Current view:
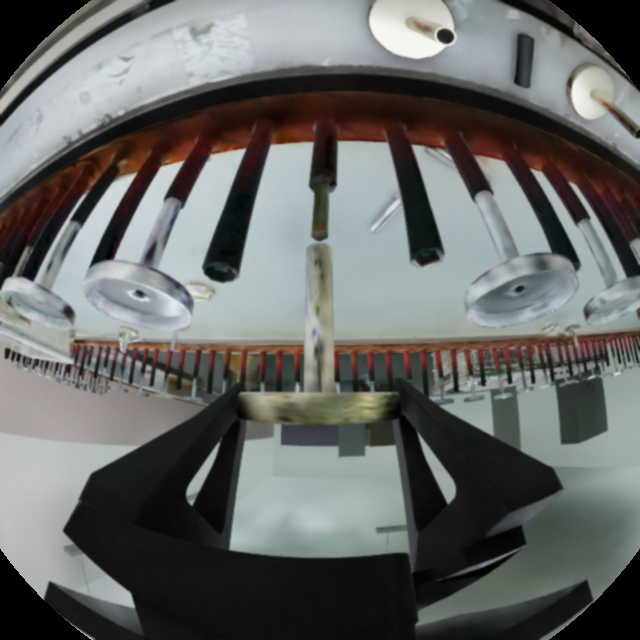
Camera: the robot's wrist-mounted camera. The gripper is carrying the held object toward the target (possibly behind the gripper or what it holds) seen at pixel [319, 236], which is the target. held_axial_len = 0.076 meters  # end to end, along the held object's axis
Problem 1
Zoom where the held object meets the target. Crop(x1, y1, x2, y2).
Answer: crop(280, 220, 380, 320)
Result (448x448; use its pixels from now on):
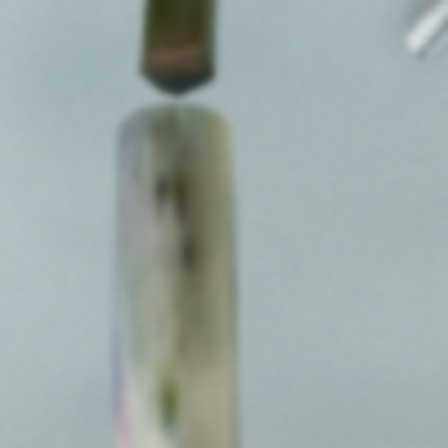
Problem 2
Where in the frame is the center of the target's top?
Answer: [177, 73]
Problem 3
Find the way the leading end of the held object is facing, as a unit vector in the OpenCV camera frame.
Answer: [0.00, -0.96, 0.29]
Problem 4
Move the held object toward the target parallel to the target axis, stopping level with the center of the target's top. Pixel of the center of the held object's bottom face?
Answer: [176, 89]
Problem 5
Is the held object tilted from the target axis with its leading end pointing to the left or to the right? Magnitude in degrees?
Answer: Left, 1°
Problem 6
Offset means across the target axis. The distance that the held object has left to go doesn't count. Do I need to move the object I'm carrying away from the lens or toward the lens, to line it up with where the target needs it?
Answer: I need to move it toward the lens.
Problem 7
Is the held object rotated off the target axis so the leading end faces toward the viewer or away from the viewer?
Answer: Toward
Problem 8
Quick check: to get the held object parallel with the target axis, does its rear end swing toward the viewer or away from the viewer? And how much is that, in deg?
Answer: Toward, 6°
